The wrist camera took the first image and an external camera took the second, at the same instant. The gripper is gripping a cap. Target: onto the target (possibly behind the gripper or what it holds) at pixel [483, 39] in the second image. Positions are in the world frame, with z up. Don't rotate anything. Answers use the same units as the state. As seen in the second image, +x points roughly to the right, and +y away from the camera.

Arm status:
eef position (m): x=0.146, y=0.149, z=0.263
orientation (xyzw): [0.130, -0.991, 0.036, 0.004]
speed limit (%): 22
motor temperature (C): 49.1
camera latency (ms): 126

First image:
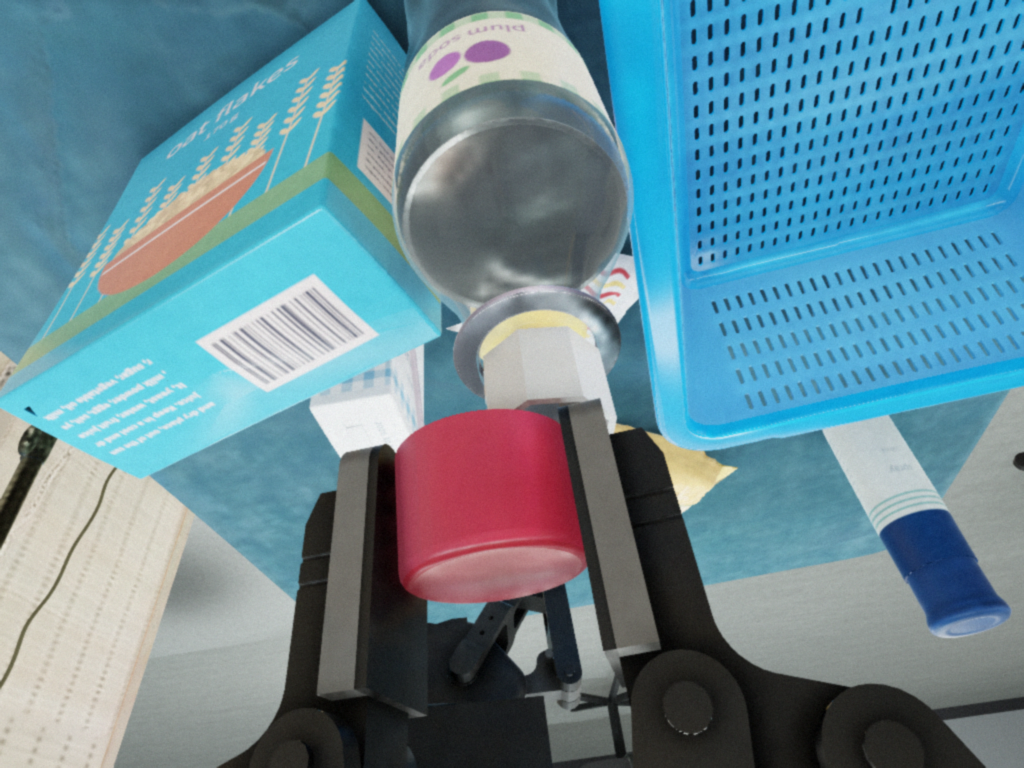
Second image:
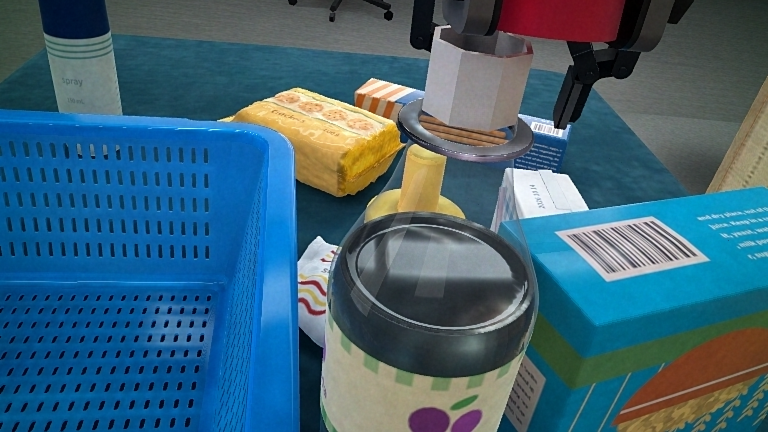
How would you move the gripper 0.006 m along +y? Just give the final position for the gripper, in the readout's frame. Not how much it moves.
x=0.146, y=0.155, z=0.263

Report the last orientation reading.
[0.130, -0.991, 0.036, 0.004]
